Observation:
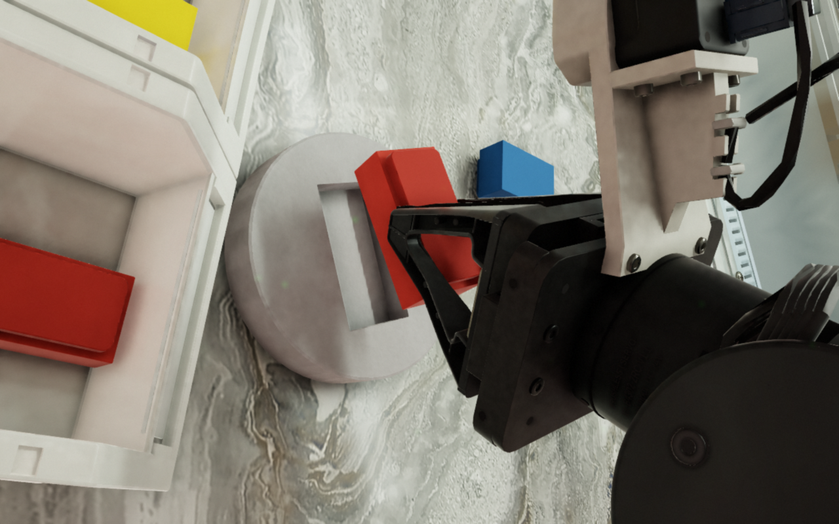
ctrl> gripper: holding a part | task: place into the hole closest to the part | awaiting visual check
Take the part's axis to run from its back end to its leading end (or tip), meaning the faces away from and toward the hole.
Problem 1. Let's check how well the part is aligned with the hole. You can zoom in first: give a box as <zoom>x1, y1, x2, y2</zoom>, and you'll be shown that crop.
<zoom>270, 110, 540, 380</zoom>
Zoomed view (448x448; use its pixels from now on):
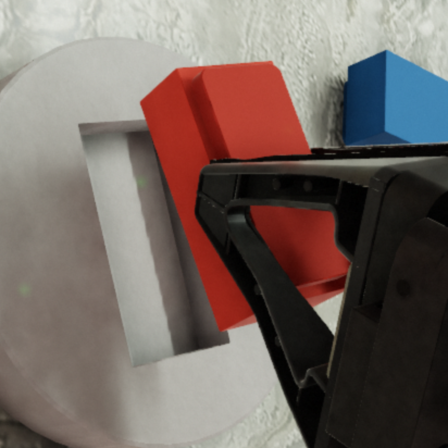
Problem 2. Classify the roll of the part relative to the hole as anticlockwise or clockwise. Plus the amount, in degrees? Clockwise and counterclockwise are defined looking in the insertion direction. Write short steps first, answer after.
Across its leading end, its midline runs from [187, 96] to [267, 319]
Matched to the hole, that would run from [188, 96] to [266, 320]
So it's rolled about 1° anticlockwise
Final answer: Anticlockwise, 1°
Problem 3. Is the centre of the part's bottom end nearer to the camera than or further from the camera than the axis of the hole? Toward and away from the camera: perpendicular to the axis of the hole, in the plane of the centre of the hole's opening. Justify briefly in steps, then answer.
Leading end at [226, 206], hole at [156, 236]
Gap along the axis ≈ 30.6 mm
Pushed straight in, it lands at [157, 230]
Its miss has a component of 3.4 px further from the camera
Scale that way ≈ 2.73 px/mm
Offset = 3.4 / 2.73 = 1.2 mm
Final answer: Further
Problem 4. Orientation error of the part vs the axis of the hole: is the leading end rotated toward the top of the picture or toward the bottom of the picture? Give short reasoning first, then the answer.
Leading end at [226, 206]
10 mm back along its center line: [247, 192]
If it were straight, that would be at [251, 197]
The difference has a component of 6.6 px toward the top of the picture
At about 3.87 px/mm, that's 6.6 / 3.87 = 1.7 mm
Its back end leans asin(1.7 / 10) = 10° that way, so its leading end points toward the bottom of the picture
Final answer: Down
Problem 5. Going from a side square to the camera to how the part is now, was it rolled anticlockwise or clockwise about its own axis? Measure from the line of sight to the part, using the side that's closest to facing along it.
Clockwise
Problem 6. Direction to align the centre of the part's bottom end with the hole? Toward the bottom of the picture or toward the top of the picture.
Down
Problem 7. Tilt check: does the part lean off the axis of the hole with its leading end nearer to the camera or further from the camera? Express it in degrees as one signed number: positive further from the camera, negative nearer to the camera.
+4
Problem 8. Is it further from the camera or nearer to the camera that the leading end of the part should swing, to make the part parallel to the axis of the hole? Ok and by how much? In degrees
Nearer, 4°
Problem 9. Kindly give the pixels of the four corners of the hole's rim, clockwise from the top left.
[77, 123], [178, 117], [230, 343], [132, 367]
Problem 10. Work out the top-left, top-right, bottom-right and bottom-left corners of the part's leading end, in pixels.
[138, 101], [233, 92], [312, 307], [219, 332]
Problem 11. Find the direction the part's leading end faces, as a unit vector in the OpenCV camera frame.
[-0.55, 0.34, 0.77]
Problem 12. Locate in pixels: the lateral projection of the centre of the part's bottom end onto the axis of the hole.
[225, 213]
